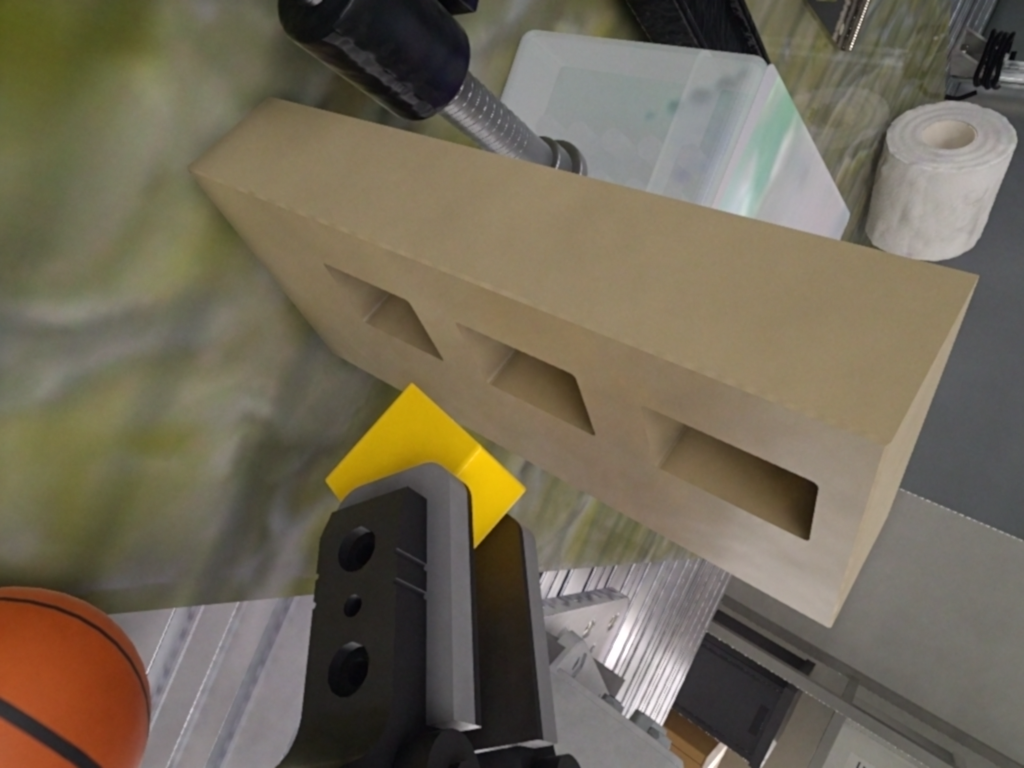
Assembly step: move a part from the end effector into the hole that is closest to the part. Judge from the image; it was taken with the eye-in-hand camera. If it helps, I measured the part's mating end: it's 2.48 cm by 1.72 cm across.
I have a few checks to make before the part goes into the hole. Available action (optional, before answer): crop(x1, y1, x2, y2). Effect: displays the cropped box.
crop(300, 200, 670, 570)
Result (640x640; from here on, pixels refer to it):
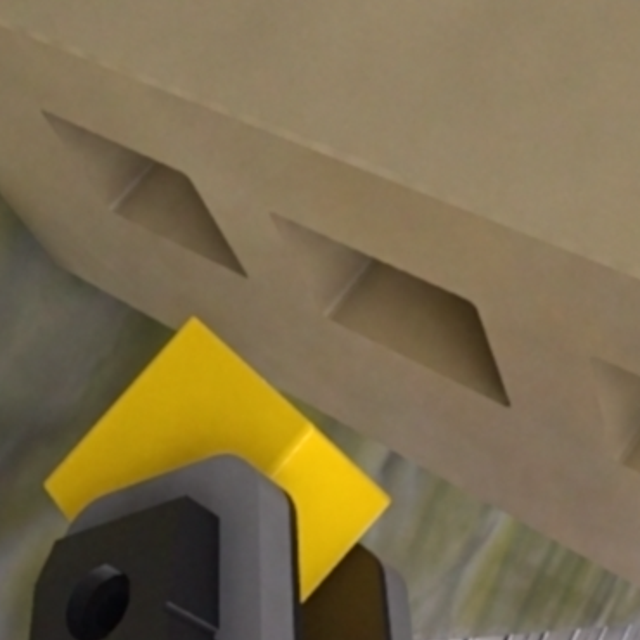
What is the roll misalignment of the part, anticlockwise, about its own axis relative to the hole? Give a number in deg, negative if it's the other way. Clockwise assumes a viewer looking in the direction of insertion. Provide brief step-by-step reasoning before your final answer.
Across its leading end, its midline runs from (232, 352) to (357, 467)
Matched to the hole, that would run from (224, 344) to (365, 474)
So it's rolled about 9° anticlockwise
So: 9
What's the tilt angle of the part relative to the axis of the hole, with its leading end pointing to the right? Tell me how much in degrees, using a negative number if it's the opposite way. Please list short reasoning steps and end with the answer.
Leading end at (290, 406)
10 mm back along its center line: (225, 476)
If it were straight, that would be at (231, 479)
The difference has a component of 7.2 px to the left
At about 9.59 px/mm, that's 7.2 / 9.59 = 0.8 mm
Its back end leans asin(0.8 / 10) = 5° that way, so its leading end points to the right
So: 5
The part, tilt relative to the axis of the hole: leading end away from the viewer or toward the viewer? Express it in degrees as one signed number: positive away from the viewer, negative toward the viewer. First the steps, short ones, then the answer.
If it were straight, the part would be seen about 76° from end-on
It's seen about 90° from end-on
Its back end leans 90 - 76 = 14° away from the viewer, so its leading end points toward the viewer
So: -14
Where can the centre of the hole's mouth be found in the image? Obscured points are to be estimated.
(390, 310)
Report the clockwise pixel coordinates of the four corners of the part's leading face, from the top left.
(190, 313), (315, 427), (395, 502), (271, 389)
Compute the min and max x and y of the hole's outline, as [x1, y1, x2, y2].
[266, 209, 512, 410]
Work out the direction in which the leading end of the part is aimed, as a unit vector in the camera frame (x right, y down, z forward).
[0.68, -0.73, 0.10]
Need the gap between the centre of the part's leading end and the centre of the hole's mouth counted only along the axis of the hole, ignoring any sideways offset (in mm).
15.7 mm
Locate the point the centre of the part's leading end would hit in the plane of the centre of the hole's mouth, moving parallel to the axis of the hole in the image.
(377, 297)
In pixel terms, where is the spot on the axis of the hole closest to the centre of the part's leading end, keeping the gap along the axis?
(304, 418)
